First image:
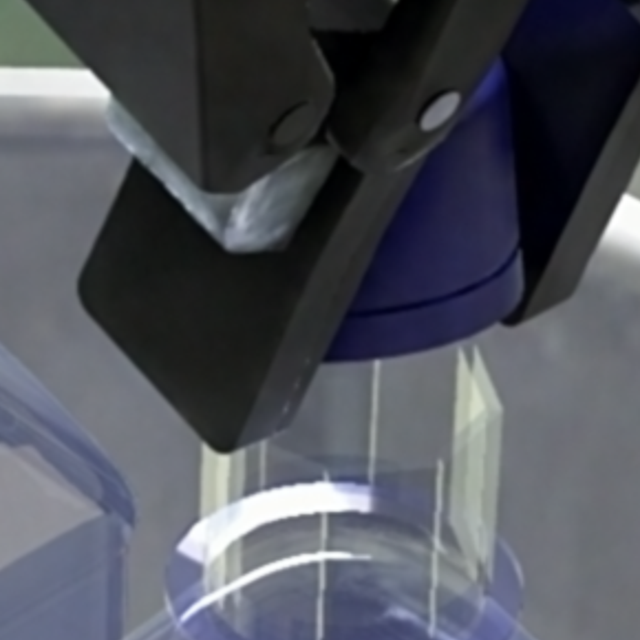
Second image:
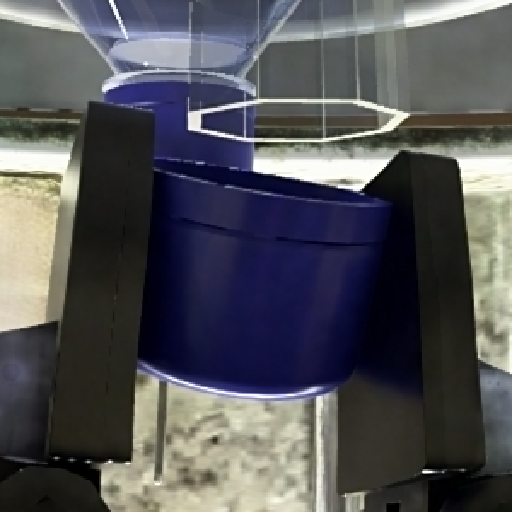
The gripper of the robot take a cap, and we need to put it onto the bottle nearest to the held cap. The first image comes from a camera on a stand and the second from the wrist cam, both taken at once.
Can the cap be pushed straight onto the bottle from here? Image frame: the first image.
Not yet. Swing the cap's back end 6° right and 14° closer to the camera, pivoting on its leading end. Shift the cap 1.4 mm right and 5.3 mm closer to the camera. Then slide it straight on.

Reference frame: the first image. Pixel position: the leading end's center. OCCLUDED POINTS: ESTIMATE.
x=342, y=296

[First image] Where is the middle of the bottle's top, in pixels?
x=353, y=390

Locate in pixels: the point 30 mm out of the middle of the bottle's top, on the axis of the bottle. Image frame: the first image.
x=367, y=104

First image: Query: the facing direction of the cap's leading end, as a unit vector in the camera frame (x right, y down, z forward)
[0.05, 0.93, 0.36]

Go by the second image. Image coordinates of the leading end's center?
x=258, y=180

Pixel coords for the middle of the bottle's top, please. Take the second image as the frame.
x=295, y=123

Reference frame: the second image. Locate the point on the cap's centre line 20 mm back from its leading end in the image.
x=227, y=342

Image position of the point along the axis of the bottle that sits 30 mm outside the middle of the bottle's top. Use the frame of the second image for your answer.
x=294, y=387

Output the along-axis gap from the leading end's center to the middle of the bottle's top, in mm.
6.2 mm

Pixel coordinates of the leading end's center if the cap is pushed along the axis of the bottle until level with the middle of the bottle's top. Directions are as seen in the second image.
x=258, y=128

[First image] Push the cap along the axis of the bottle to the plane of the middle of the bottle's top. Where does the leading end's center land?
x=339, y=354

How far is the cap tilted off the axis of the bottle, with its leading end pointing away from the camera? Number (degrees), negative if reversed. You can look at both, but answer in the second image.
-11

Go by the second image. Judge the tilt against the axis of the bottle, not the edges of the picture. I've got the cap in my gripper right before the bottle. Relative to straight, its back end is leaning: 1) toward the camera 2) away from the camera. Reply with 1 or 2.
2
